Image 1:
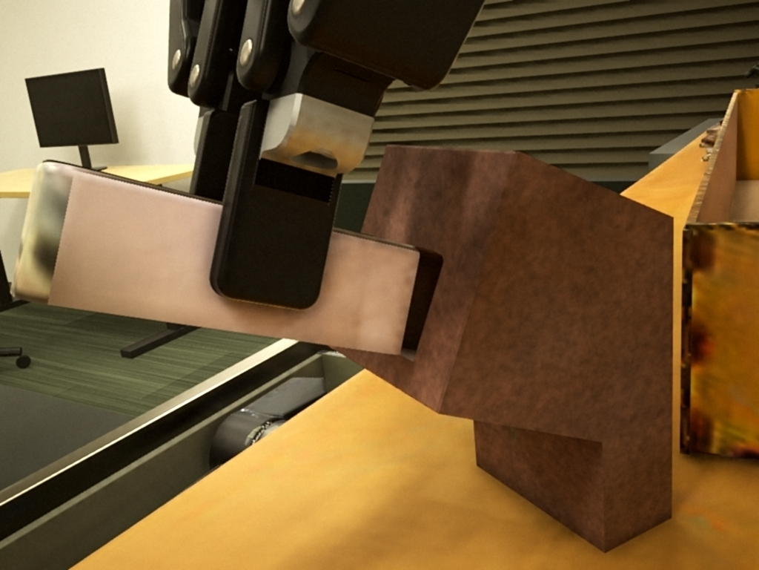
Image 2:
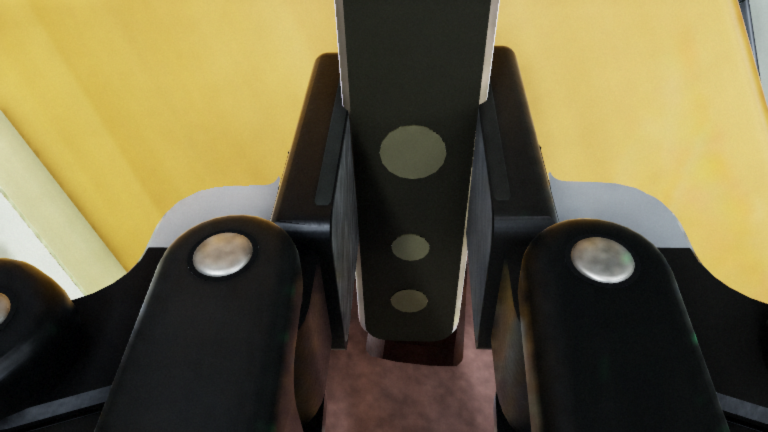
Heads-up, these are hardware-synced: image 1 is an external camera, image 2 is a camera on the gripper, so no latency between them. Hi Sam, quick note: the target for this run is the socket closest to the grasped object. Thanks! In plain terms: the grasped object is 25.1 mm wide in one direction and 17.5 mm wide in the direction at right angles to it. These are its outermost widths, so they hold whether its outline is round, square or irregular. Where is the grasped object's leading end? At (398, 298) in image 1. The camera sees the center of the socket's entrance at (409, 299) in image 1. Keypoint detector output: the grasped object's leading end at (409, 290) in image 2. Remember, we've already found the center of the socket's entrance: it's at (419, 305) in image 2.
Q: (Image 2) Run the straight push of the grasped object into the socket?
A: No. Swing the grasped object's back end 3 degrees toward the camera, pivoting on its leading end. Twist it 5 degrees clockwise, as seen from its back end. Shift the grasped object 2.2 mm right. Then push it straight in.
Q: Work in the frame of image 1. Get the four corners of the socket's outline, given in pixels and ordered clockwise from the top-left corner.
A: (405, 242), (446, 253), (413, 361), (375, 341)
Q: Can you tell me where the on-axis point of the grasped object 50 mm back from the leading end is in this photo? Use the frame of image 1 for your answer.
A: (192, 258)
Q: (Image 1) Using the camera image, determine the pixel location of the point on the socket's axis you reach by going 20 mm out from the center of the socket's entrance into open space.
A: (337, 281)
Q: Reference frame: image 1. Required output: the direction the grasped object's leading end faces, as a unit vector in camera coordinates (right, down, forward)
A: [0.84, 0.17, 0.51]
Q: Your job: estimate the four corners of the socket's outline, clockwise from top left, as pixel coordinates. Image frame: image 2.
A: (382, 251), (467, 259), (462, 369), (363, 357)
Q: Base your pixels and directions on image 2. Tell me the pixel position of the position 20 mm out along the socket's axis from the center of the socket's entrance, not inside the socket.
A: (423, 240)
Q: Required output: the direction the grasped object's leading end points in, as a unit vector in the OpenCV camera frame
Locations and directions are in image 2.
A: [0.02, 0.72, 0.69]
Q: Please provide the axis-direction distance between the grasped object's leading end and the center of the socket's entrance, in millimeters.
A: 4.4 mm
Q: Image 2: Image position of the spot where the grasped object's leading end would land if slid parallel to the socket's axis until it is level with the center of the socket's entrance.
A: (408, 303)
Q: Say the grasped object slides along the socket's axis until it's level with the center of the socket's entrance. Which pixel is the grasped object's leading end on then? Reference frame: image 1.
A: (413, 302)
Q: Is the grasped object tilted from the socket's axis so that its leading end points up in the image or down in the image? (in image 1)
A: up
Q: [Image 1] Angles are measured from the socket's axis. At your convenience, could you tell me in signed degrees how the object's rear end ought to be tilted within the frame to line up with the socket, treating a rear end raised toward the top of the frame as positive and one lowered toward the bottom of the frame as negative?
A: +3°
